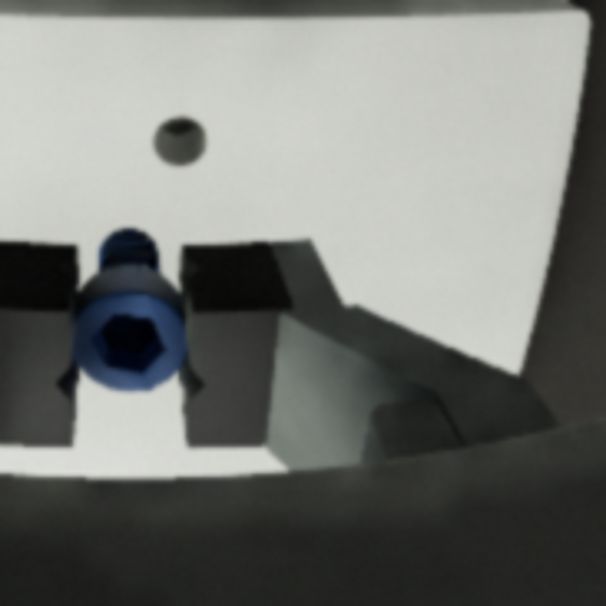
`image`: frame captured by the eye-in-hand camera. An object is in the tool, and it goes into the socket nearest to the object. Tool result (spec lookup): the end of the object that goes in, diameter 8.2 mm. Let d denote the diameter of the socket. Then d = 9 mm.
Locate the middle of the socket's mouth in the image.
[180, 142]
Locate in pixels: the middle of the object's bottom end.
[128, 254]
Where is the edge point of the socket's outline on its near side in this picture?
[180, 118]
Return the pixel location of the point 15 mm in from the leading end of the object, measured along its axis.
[127, 296]
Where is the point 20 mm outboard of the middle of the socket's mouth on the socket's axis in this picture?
[184, 195]
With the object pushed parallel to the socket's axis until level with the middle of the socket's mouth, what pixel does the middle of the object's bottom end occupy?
[133, 158]
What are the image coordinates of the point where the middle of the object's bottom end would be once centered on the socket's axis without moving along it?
[187, 235]
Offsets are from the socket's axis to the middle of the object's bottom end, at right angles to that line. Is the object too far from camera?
Yes
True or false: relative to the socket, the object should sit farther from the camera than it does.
False
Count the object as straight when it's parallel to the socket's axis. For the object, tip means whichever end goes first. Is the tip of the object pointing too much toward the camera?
No
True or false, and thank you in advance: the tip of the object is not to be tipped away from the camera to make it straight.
True
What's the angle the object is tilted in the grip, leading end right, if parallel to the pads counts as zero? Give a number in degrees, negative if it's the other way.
1
